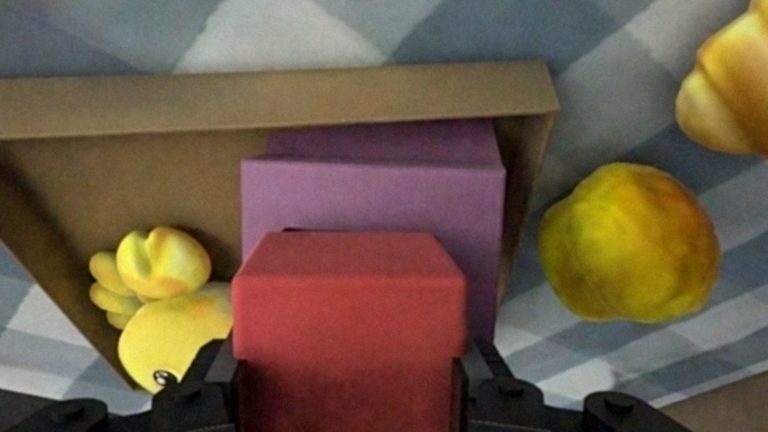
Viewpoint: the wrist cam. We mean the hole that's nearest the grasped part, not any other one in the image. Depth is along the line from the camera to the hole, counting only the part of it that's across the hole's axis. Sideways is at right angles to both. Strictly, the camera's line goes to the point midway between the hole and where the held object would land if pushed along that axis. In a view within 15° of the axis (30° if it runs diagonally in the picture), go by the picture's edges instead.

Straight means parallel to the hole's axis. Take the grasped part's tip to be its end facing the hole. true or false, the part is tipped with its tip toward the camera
false

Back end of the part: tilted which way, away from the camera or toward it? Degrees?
Toward the camera, 6°

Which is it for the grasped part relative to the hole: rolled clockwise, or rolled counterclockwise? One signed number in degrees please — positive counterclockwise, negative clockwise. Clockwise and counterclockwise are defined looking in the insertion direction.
0

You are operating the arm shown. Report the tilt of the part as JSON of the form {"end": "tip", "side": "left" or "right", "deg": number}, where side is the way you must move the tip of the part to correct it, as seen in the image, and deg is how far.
{"end": "tip", "side": "right", "deg": 10}

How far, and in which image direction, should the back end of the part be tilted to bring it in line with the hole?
10° to the left

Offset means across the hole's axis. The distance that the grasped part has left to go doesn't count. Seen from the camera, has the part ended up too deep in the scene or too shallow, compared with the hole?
Too shallow
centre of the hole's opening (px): [357, 309]
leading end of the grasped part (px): [348, 314]
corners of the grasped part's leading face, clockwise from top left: [262, 230], [433, 231], [428, 391], [265, 394]
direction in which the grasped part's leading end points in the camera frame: [-0.07, -0.18, 0.98]
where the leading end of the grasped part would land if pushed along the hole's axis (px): [357, 297]
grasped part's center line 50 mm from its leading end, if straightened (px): [303, 394]
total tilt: 12°
